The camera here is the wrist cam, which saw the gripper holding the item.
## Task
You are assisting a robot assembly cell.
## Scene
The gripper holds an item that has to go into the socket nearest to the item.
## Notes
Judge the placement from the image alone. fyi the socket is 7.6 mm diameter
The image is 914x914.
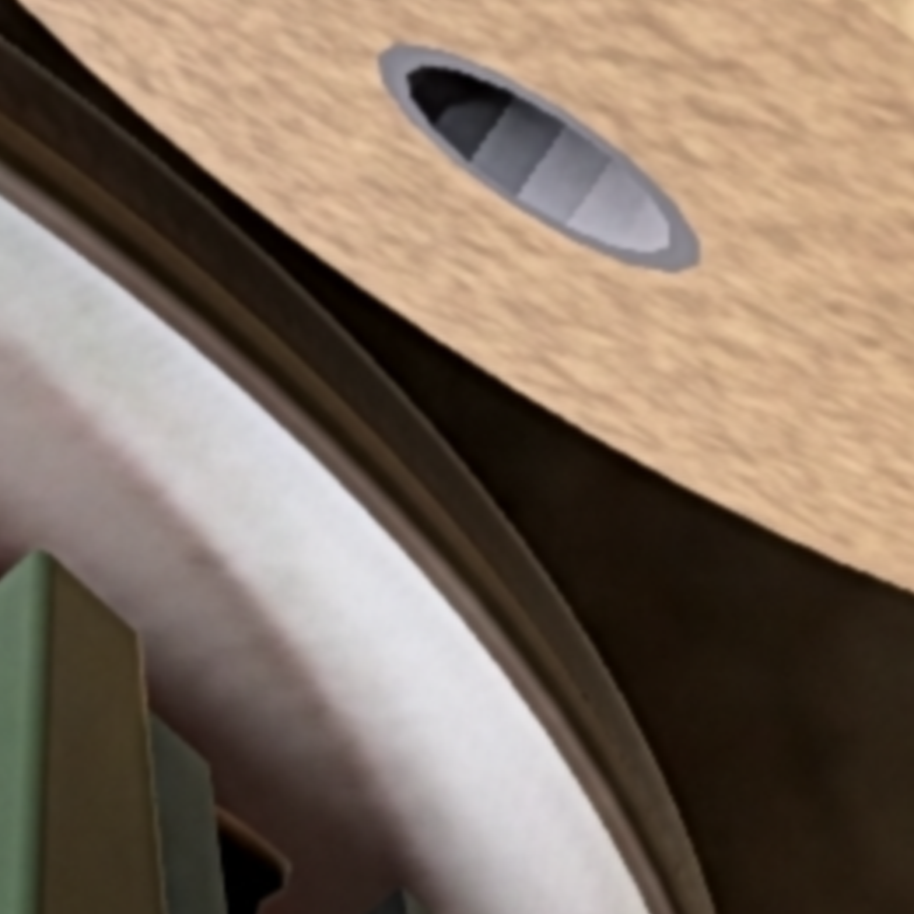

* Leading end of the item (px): (221, 815)
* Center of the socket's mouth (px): (537, 159)
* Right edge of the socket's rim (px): (668, 246)
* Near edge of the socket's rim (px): (561, 120)
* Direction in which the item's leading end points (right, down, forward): [0.59, -0.81, 0.03]
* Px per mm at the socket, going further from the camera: 11.5
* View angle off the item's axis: 86.3 degrees
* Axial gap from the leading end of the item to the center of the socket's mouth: 17.7 mm
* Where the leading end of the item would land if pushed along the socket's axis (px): (614, 244)
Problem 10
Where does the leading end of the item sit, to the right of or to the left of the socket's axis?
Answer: Right
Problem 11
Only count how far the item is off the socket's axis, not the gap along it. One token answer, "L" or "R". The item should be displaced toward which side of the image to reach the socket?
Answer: L
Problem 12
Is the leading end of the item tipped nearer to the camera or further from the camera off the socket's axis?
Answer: Nearer
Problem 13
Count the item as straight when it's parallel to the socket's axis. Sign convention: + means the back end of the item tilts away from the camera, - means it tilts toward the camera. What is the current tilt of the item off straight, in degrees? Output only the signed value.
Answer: +2.5
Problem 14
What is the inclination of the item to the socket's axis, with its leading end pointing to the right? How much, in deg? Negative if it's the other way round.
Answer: +1.5
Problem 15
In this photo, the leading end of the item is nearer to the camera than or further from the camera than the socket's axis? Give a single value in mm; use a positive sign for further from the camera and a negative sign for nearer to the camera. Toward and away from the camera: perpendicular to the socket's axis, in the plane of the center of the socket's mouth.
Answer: +2.5
